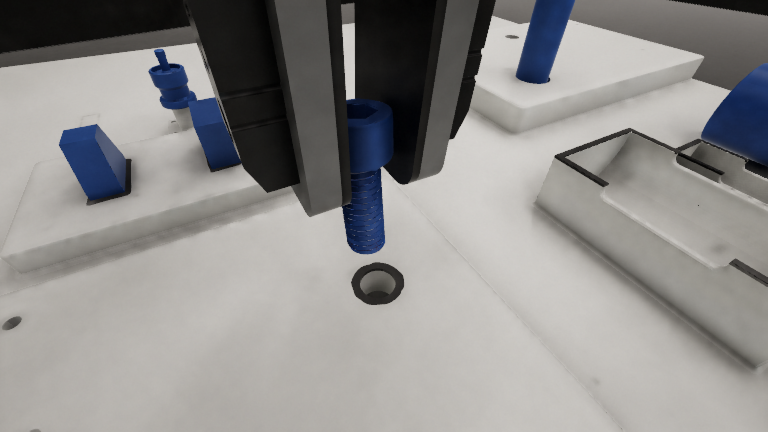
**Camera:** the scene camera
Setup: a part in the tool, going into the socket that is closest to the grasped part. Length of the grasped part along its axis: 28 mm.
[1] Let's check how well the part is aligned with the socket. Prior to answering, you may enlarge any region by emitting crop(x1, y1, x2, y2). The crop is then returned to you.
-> crop(250, 80, 530, 360)
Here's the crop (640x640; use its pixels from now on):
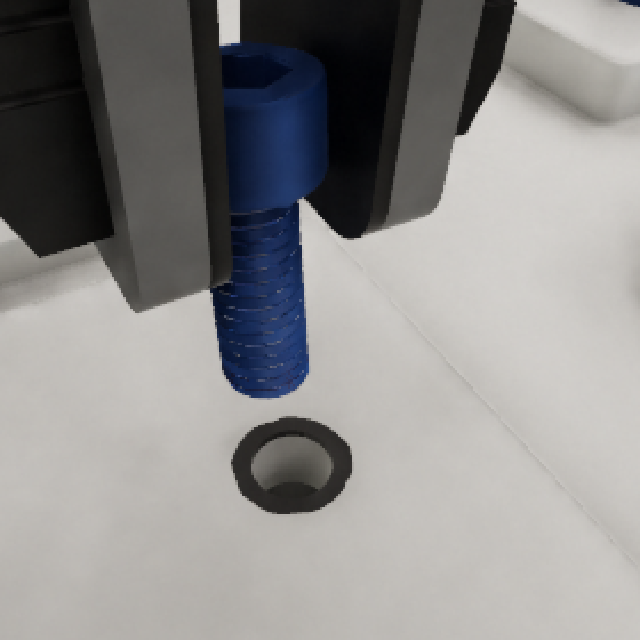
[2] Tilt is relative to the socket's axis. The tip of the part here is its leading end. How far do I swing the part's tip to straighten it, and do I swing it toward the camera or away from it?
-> 6°, away from the camera
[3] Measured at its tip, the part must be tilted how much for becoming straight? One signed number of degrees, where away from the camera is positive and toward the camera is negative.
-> +6°
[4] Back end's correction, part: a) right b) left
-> a
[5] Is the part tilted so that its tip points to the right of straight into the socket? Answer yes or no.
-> yes
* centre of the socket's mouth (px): x=292, y=463
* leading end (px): x=265, y=369
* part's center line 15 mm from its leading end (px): x=254, y=231
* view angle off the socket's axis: 35°
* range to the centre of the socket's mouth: 8.3 cm
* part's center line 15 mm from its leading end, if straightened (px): x=260, y=242
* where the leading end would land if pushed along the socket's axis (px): x=269, y=465
